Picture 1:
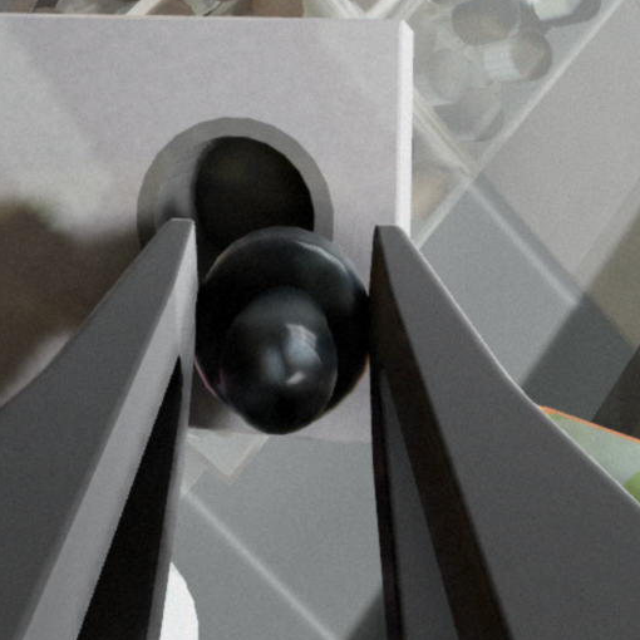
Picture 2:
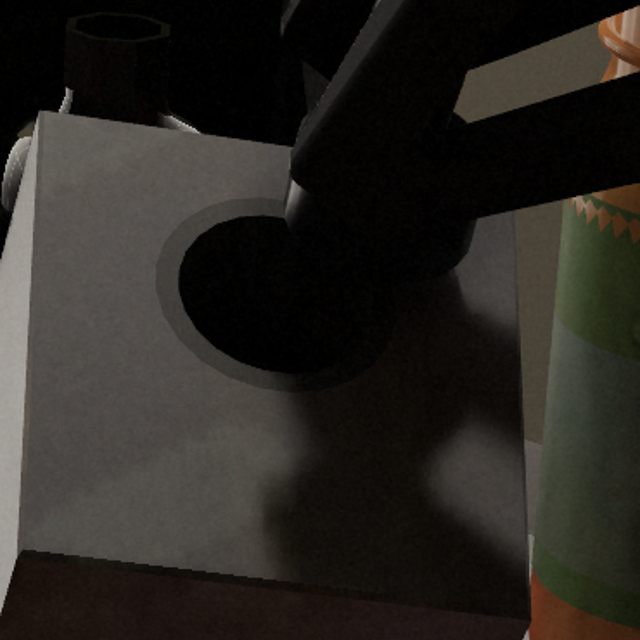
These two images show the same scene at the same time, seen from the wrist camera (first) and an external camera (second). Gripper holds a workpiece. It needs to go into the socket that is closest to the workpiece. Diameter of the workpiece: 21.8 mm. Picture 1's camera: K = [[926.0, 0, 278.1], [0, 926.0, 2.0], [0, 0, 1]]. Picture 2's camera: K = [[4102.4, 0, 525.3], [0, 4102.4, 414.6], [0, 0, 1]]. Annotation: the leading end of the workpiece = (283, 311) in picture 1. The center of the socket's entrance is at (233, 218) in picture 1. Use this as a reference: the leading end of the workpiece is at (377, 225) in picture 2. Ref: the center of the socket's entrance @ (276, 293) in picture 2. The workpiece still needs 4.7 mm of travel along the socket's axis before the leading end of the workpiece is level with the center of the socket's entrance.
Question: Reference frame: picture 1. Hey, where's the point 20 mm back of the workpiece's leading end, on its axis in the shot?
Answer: (280, 347)
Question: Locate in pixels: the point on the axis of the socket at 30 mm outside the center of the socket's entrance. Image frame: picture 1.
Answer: (169, 263)
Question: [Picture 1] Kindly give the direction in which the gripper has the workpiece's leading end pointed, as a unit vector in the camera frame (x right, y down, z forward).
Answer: [0.02, 0.13, 0.99]
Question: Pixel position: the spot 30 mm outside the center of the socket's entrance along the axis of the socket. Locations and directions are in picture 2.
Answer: (334, 123)
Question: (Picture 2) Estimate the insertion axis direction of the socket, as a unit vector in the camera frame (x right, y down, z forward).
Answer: [-0.26, 0.59, 0.77]
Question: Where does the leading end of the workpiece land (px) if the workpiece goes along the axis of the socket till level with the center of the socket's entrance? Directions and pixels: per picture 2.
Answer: (367, 251)
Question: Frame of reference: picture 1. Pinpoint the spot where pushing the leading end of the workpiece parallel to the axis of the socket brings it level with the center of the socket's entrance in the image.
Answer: (289, 302)
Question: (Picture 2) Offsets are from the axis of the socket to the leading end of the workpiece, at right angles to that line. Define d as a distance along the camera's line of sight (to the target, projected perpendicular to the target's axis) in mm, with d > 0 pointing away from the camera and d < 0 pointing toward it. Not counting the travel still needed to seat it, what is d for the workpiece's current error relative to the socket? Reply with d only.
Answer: 10.7
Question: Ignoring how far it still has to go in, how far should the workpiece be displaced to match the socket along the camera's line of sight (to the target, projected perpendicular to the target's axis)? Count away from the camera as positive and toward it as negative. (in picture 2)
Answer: -10.7 mm
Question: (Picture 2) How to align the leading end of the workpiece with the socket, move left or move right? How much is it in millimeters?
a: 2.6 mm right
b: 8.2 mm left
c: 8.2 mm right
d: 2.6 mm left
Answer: b
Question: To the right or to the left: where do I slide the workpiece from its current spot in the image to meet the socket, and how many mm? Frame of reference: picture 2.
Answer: To the left, 8.2 mm
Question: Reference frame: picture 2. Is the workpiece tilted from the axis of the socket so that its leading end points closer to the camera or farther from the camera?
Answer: Closer
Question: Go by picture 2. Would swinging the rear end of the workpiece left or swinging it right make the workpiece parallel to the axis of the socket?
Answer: Right
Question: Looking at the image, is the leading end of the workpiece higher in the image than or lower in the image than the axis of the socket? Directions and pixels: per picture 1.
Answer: Lower
